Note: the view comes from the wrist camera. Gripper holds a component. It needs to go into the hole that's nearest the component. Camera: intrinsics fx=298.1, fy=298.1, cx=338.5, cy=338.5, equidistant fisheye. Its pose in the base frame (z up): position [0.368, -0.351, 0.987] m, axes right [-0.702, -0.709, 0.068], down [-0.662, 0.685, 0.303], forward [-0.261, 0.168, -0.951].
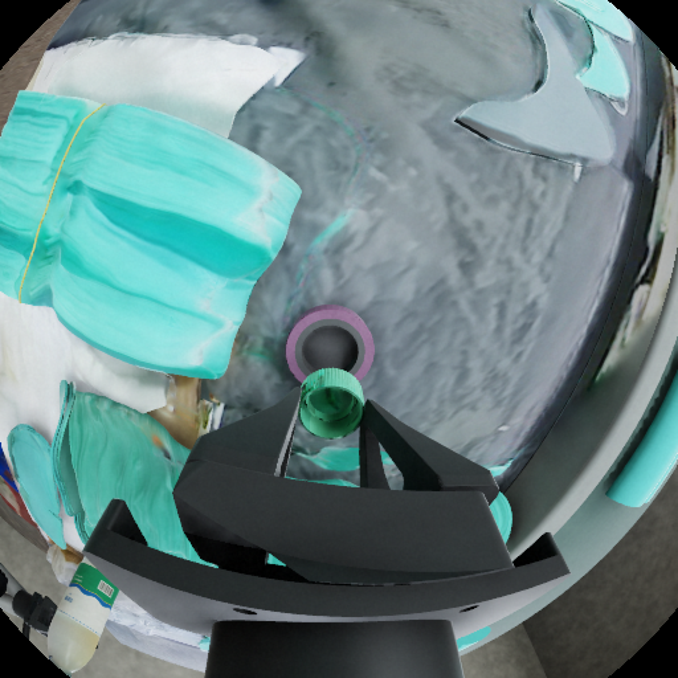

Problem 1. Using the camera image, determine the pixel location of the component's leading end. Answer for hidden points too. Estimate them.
(330, 394)

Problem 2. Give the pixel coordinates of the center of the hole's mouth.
(330, 352)

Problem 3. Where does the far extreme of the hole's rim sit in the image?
(332, 378)

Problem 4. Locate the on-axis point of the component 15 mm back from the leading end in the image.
(331, 411)

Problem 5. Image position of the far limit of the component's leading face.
(333, 419)

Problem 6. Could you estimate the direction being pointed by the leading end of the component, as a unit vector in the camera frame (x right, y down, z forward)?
[-0.04, -0.37, 0.93]

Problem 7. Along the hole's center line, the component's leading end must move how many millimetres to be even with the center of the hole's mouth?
33.5 mm

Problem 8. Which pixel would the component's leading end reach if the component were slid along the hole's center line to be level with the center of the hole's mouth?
(328, 368)

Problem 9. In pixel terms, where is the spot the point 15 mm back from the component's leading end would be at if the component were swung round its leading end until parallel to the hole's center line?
(332, 409)

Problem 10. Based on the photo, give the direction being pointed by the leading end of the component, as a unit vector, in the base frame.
[0.03, -0.07, -1.00]

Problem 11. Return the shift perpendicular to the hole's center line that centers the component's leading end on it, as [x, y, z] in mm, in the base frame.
[6.4, -7.7, 0.0]

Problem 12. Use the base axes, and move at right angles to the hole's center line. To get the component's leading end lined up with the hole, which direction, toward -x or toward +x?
+x

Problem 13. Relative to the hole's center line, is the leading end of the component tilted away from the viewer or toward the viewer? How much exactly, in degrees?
toward, 4 degrees

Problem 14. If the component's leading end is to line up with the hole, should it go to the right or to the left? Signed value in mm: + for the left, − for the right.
-1.8

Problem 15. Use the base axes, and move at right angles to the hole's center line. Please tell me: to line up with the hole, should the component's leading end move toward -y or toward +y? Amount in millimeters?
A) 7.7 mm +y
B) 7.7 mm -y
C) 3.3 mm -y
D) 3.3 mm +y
B

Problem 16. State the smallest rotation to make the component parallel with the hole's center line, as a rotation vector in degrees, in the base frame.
[4, 2, 0]

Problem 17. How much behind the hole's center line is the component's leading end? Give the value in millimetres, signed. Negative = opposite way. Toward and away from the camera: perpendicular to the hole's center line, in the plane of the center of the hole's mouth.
+9.9

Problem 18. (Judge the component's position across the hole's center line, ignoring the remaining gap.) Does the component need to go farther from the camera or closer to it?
Closer to the camera, by 9.9 mm.
